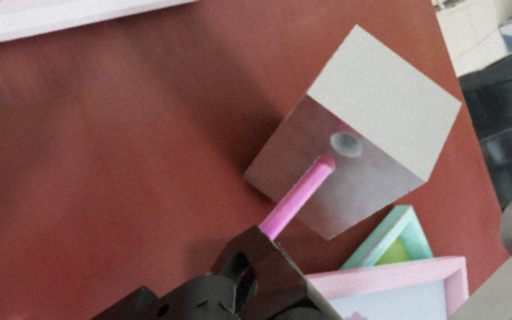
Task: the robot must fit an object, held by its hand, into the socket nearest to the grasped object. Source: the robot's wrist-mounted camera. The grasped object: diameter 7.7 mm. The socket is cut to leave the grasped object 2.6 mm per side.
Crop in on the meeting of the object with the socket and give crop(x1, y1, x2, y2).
crop(280, 100, 390, 210)
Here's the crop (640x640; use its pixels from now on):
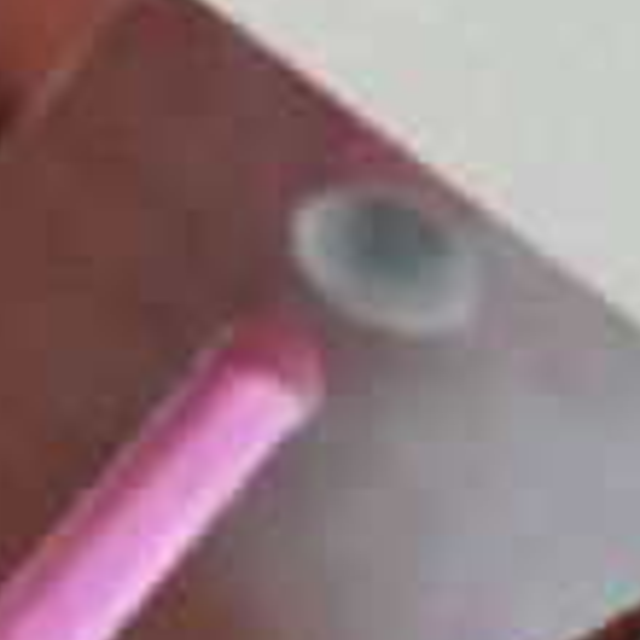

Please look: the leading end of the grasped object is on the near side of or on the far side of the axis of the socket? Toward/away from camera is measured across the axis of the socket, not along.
Far side

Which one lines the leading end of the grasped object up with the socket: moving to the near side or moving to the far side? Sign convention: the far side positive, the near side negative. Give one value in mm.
-3.2

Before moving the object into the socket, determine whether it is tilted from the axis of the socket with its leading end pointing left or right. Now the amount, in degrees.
8° right

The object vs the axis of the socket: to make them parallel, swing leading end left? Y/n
Yes

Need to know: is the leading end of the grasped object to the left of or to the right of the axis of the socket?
Left

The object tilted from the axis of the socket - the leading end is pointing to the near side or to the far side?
Near side

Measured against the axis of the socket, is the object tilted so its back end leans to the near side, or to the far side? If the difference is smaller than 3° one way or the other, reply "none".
Far side

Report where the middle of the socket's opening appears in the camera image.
x=382, y=262

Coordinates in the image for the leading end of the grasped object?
x=284, y=348

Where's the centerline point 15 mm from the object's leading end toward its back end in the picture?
x=149, y=506

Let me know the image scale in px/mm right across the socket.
14.7

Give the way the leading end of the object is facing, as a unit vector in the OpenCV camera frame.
[0.65, -0.70, 0.31]

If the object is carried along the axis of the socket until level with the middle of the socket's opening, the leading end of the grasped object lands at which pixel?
x=335, y=267

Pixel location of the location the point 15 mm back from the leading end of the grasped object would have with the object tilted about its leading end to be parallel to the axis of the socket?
x=187, y=508

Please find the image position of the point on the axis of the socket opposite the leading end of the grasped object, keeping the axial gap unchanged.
x=332, y=345

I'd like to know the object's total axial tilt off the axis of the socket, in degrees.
14
